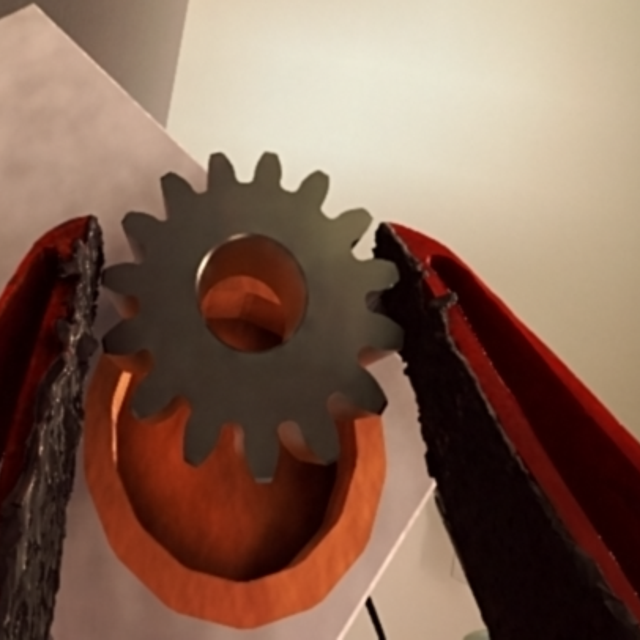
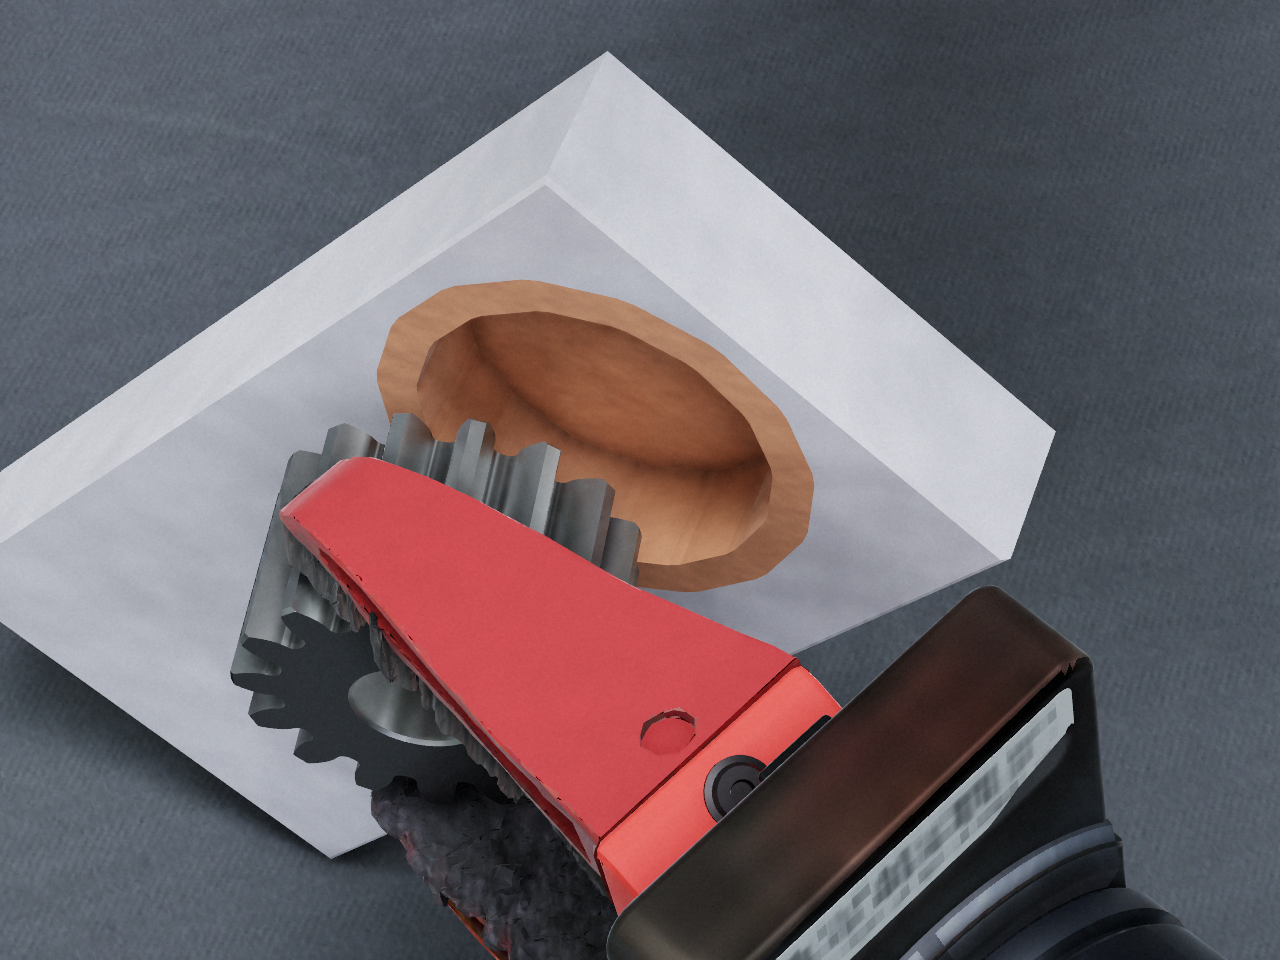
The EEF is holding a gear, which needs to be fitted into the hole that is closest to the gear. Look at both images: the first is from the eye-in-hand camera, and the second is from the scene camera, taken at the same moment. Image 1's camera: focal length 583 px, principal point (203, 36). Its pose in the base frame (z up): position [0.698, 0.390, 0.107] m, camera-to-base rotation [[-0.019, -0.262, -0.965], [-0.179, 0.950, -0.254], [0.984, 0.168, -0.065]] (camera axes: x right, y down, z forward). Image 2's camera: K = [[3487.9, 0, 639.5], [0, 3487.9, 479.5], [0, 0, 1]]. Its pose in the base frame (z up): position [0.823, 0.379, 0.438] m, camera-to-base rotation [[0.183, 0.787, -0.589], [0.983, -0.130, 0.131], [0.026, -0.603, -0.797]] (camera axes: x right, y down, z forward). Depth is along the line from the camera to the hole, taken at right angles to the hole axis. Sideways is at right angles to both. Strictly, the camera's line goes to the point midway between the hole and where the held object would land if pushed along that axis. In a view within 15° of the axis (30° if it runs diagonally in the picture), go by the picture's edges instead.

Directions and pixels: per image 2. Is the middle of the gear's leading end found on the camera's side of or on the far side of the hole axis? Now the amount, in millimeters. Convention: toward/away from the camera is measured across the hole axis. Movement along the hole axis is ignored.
5 mm to the far side

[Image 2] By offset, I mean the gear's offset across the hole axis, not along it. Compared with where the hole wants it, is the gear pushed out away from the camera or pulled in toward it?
Pushed out

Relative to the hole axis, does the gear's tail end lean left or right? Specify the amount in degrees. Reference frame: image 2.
10.3° right

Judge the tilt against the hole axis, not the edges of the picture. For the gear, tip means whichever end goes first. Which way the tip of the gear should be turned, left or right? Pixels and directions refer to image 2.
It should be turned to the right.
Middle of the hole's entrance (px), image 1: (235, 414)
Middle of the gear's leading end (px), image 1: (241, 321)
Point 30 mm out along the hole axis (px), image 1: (258, 365)
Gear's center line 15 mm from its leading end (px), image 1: (247, 304)
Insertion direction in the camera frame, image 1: [-0.07, 0.70, 0.71]
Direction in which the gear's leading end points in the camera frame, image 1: [0.00, 0.57, 0.82]
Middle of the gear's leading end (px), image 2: (461, 522)
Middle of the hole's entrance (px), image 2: (593, 442)
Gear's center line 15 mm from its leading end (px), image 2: (435, 631)
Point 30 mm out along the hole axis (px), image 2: (502, 642)
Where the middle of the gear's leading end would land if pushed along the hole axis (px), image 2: (506, 427)
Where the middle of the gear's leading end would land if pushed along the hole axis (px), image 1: (232, 348)
